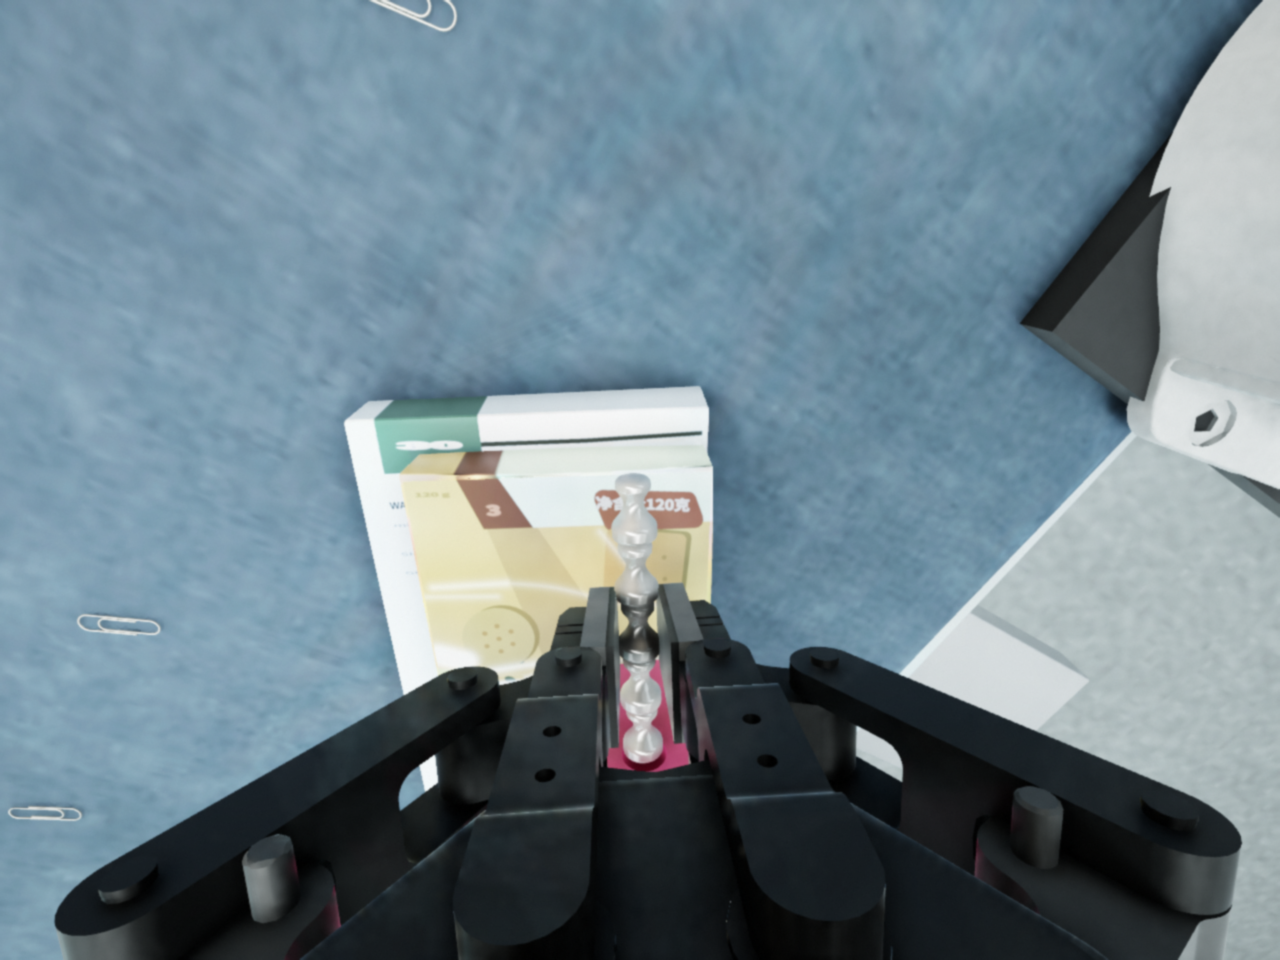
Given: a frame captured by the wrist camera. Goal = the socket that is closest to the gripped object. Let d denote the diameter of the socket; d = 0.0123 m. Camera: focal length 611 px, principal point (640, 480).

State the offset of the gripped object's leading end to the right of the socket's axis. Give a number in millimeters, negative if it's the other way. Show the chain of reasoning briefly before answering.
Leading end at (643, 749), socket at (644, 752)
Gap along the axis ≈ 0.8 mm
Pushed straight in, it lands at (643, 752)
Its miss has a component of 0.9 px to the left
Scale that way ≈ 3.63 px/mm
Offset = 0.9 / 3.63 = 0.2 mm
So: -0.2
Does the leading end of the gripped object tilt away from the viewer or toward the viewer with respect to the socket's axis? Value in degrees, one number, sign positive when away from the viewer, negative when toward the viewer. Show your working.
Leading end at (643, 749)
50 mm back along its center line: (637, 590)
If it were straight, that would be at (637, 597)
The difference has a component of 7.7 px away from the viewer
At about 2.33 px/mm, that's 7.7 / 2.33 = 3.3 mm
Its tail end leans asin(3.3 / 50) = 4° that way, so its leading end points toward the viewer
So: -4
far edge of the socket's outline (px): (643, 735)
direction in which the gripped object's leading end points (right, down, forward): [0.03, 0.94, 0.34]
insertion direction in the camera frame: [0.03, 0.92, 0.40]
